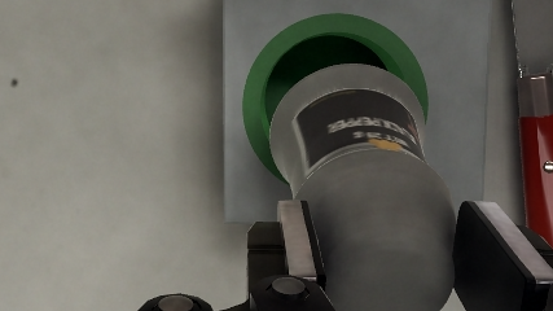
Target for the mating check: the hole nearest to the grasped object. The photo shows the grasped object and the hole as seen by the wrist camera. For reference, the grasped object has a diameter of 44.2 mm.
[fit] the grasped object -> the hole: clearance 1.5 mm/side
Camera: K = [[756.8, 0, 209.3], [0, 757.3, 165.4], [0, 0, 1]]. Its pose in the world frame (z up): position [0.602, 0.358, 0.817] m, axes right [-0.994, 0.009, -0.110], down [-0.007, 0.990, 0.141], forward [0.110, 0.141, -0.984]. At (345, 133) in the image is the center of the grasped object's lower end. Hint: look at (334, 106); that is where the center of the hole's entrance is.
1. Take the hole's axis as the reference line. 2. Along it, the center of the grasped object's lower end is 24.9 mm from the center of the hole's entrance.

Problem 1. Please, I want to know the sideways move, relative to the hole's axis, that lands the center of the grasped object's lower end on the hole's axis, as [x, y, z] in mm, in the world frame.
[2.2, -6.1, 0.0]
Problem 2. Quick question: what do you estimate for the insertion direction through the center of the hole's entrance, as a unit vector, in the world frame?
[0.00, 0.00, -1.00]
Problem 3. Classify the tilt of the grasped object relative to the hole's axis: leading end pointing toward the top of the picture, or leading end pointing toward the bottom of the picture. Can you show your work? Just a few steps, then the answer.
Leading end at (345, 133)
50 mm back along its center line: (373, 233)
If it were straight, that would be at (360, 155)
The difference has a component of 80.9 px toward the bottom of the picture
At about 4.31 px/mm, that's 80.9 / 4.31 = 18.8 mm
Its tail end leans asin(18.8 / 50) = 22° that way, so its leading end points toward the top of the picture
So: up
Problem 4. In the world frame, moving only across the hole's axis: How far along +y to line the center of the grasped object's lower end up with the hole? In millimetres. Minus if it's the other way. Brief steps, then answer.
Move right ≈ -2.3 mm, along [-1.00, 0.01, 0.00]
Move toward the bottom of the picture ≈ -6.1 mm, along [0.01, 1.00, 0.00]
y: -2.3 × 0.01 + -6.1 × 1.0 = -6.1 mm
So: -6.1
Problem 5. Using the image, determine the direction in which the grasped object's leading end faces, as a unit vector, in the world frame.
[0.07, -0.38, -0.92]
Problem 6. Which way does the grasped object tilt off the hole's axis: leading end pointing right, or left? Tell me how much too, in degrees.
left, 4°
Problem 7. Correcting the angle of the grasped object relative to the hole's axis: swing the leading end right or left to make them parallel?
right
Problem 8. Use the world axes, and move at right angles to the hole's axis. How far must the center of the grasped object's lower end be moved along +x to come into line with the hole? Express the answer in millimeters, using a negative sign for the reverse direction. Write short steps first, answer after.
Move right ≈ -2.3 mm, along [-1.00, 0.01, 0.00]
Move toward the bottom of the picture ≈ -6.1 mm, along [0.01, 1.00, 0.00]
x: -2.3 × -1.0 + -6.1 × 0.01 = 2.2 mm
So: +2.2
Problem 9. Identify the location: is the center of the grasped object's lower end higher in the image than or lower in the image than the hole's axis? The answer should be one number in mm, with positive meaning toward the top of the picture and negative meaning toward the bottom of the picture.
-6.1
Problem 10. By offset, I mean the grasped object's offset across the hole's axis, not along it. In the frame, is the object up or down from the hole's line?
It's down from the line in the frame.
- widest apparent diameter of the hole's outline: 150 px
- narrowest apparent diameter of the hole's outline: 146 px
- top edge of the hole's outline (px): (335, 31)
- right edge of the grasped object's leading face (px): (423, 131)
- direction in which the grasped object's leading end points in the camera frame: [0.03, -0.50, 0.86]
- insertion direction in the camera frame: [0.11, -0.14, 0.98]
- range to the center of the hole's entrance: 24.7 cm
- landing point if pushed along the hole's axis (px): (340, 125)
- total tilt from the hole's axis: 22°
